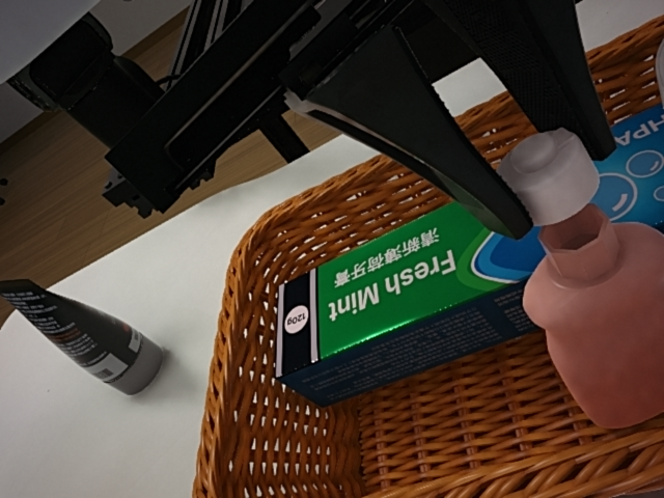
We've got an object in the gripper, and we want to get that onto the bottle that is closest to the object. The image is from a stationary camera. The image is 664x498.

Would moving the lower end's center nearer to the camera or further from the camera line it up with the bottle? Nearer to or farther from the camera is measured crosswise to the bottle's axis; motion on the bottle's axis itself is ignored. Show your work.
Lower end at (556, 195), bottle at (571, 227)
Gap along the axis ≈ 10.1 mm
Pushed straight on, it lands at (566, 217)
Its miss has a component of 12.0 px further from the camera
Scale that way ≈ 2.48 px/mm
Offset = 12.0 / 2.48 = 4.8 mm
Final answer: nearer
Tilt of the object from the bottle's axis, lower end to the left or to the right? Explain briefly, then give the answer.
Lower end at (556, 195)
10 mm back along its center line: (541, 171)
If it were straight, that would be at (545, 172)
The difference has a component of 3.7 px to the left
At about 3.8 px/mm, that's 3.7 / 3.8 = 1.0 mm
Its tail end leans asin(1.0 / 10) = 6° that way, so its lower end points to the right
Final answer: right
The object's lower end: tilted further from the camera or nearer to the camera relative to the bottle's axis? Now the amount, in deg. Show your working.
If it were straight, the object would be seen about 45° from end-on
It's seen about 54° from end-on
Its tail end leans 54 - 45 = 9° further from the camera, so its lower end points nearer to the camera
Final answer: 9° nearer
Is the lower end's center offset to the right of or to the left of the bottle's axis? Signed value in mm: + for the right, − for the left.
-0.3
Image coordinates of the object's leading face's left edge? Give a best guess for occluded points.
(516, 216)
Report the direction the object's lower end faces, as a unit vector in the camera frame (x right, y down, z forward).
[0.61, 0.65, 0.46]
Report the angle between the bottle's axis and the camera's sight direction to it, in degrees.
42
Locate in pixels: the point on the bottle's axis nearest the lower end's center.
(562, 206)
